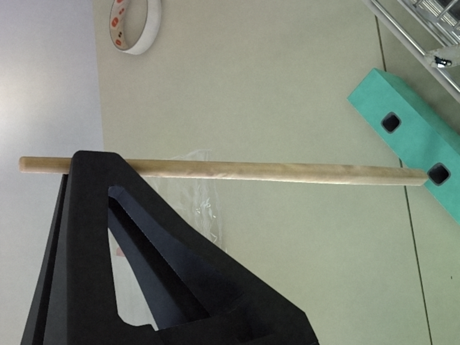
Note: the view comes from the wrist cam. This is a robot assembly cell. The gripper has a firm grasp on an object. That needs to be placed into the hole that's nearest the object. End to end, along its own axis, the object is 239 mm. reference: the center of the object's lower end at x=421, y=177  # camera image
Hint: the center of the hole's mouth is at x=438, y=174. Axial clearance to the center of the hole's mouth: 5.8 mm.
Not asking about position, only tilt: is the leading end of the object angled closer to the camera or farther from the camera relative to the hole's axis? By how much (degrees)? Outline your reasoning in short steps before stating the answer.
Leading end at x=421, y=177
50 mm back along its center line: x=378, y=175
If it were straight, that would be at x=382, y=175
The difference has a component of 3.5 px farther from the camera
At about 1.72 px/mm, that's 3.5 / 1.72 = 2.0 mm
Its rear end leans asin(2.0 / 50) = 2° that way, so its leading end points closer to the camera
Answer: Closer, 2°
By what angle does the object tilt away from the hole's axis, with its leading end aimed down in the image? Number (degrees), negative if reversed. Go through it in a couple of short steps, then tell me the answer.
Leading end at x=421, y=177
50 mm back along its center line: x=378, y=175
If it were straight, that would be at x=382, y=175
The difference has a component of 0.4 px down in the image
At about 1.85 px/mm, that's 0.4 / 1.85 = 0.2 mm
Its rear end leans asin(0.2 / 50) = 0° that way
Answer: 0
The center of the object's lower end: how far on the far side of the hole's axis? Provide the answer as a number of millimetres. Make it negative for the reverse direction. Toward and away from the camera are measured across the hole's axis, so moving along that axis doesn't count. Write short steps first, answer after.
Leading end at x=421, y=177, hole at x=438, y=174
Gap along the axis ≈ 5.8 mm
Pushed straight in, it lands at x=424, y=177
Its miss has a component of 13.7 px farther from the camera
Scale that way ≈ 1.63 px/mm
Offset = 13.7 / 1.63 = 8.4 mm
Answer: 8.4
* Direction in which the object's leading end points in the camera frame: [0.73, 0.02, 0.68]
